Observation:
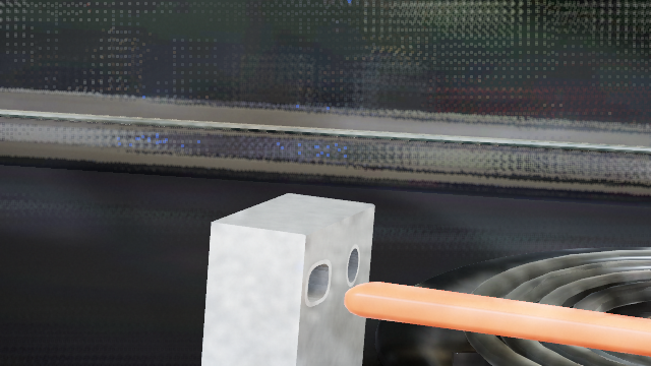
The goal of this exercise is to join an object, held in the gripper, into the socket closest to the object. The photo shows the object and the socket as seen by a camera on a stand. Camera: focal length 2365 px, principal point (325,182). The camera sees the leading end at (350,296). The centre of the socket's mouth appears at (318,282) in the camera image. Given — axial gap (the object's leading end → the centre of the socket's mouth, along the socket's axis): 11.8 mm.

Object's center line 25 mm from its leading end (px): (436,308)
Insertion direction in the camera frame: [-0.95, -0.12, 0.30]
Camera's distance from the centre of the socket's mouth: 64.6 cm
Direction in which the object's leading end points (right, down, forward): [-0.90, -0.10, 0.43]
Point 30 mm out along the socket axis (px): (423,297)
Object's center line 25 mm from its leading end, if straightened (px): (440,309)
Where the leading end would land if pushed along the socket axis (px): (309,290)

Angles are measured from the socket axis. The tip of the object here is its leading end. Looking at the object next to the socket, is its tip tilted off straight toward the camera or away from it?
Its tip is tilted off away from the camera.

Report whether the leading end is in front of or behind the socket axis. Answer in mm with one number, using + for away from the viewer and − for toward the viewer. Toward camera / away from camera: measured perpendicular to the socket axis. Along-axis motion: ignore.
-7

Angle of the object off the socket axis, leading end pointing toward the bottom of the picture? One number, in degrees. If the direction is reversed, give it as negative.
0
